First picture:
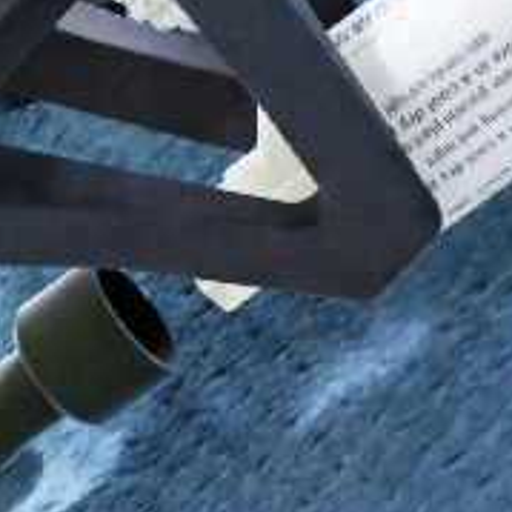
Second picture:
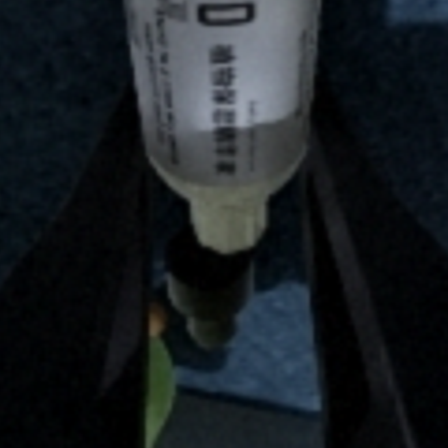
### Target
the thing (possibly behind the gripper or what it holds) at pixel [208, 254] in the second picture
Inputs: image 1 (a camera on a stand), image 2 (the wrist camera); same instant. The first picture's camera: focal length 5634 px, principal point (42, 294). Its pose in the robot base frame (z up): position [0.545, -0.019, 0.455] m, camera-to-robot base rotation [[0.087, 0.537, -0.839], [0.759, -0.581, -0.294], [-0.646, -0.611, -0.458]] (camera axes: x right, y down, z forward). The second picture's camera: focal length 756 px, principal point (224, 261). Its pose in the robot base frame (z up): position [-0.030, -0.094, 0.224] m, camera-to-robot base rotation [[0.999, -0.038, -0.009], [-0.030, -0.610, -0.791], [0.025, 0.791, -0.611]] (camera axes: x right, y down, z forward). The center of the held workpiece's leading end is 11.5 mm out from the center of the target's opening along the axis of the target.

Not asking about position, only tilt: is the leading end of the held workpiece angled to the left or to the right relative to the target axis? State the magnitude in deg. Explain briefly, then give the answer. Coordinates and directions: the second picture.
Leading end at (229, 225)
30 mm back along its center line: (225, 101)
If it were straight, that would be at (224, 102)
The difference has a component of 0.9 px to the right
At about 6.24 px/mm, that's 0.9 / 6.24 = 0.1 mm
Its tail end leans asin(0.1 / 30) = 0° that way
So: 0°
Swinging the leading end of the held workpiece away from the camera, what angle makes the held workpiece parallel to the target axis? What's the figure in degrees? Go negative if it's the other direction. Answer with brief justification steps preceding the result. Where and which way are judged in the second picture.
If it were straight, the held workpiece would be seen about 41° from end-on
It's seen about 41° from end-on
Its tail end leans 41 - 41 = 0°
So: 0
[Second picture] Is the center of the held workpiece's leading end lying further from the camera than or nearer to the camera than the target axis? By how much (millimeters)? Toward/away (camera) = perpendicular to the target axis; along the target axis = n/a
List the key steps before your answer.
The second picture: leading end at (229, 225), target at (208, 254)
The first picture: leading end at (200, 265), target at (136, 312)
Let g be the gap along the axis, d the offset away from the second picture's camera, and s the offset to the right in the second picture
s ≈ 4.4 mm
In the second picture it looks 5.2 mm out along the axis: 0.63 g + 0.78 d - 0.02 s = 5.2
In the first picture it looks 9.7 mm out along the axis: 0.96 g + 0.14 d - 0.24 s = 9.7
Solving: g = 11.6 mm, d = -2.6 mm
So: 2.6 mm nearer
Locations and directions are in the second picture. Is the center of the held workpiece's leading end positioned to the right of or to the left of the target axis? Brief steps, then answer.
Leading end at (229, 225), target at (208, 254)
Gap along the axis ≈ 11.5 mm
Pushed straight in, it lands at (230, 262)
Its miss has a component of 21.4 px to the right
Scale that way ≈ 4.9 px/mm
Offset = 21.4 / 4.9 = 4.4 mm
So: right
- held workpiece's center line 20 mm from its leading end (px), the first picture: (329, 171)
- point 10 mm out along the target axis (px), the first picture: (199, 265)
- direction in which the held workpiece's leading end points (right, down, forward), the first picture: [-0.77, 0.57, 0.29]
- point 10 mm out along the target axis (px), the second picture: (206, 222)
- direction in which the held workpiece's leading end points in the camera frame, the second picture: [0.03, 0.63, 0.78]
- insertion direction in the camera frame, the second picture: [0.03, 0.62, 0.78]
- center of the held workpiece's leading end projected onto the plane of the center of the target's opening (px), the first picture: (127, 320)
